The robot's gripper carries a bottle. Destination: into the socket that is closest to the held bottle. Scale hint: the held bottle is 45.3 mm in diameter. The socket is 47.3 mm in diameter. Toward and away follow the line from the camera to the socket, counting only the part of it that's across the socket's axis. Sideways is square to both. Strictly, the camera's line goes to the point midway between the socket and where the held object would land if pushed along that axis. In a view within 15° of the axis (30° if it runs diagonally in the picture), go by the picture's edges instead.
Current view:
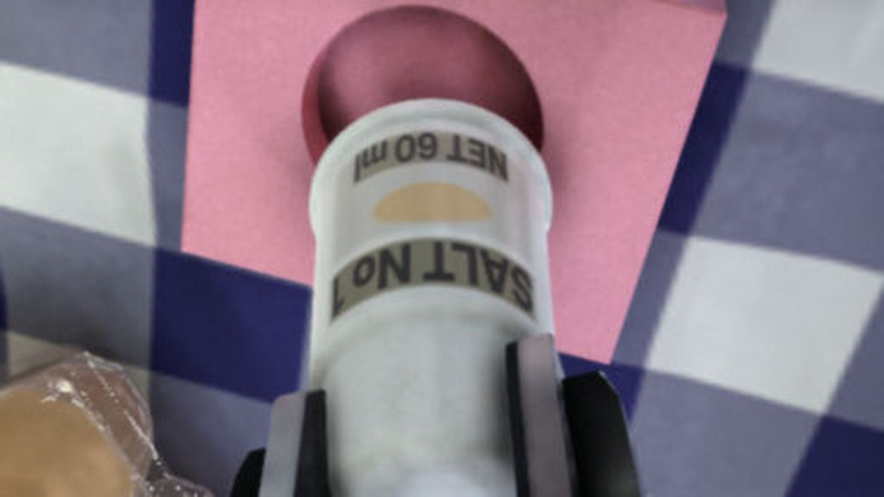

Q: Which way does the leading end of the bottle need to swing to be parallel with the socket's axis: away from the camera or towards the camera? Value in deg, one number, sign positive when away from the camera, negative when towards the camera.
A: 3
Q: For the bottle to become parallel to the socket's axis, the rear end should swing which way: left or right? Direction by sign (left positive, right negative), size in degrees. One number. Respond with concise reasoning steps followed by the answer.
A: Leading end at x=431, y=203
50 mm back along its center line: x=433, y=395
If it were straight, that would be at x=362, y=350
The difference has a component of 85.2 px right
At about 6.82 px/mm, that's 85.2 / 6.82 = 12.5 mm
Its rear end leans asin(12.5 / 50) = 14° that way, so its leading end points left
So: 14
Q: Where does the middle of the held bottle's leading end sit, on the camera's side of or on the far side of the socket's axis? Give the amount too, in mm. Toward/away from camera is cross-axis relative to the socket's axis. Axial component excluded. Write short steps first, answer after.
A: Leading end at x=431, y=203, socket at x=419, y=128
Gap along the axis ≈ 8.2 mm
Pushed straight in, it lands at x=439, y=185
Its miss has a component of 41.9 px away from the camera
Scale that way ≈ 4.67 px/mm
Offset = 41.9 / 4.67 = 9.0 mm
So: Far side, 9.0 mm
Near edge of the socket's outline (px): x=474, y=20
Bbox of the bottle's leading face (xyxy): [310, 97, 549, 295]
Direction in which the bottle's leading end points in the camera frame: [-0.02, -0.60, 0.80]
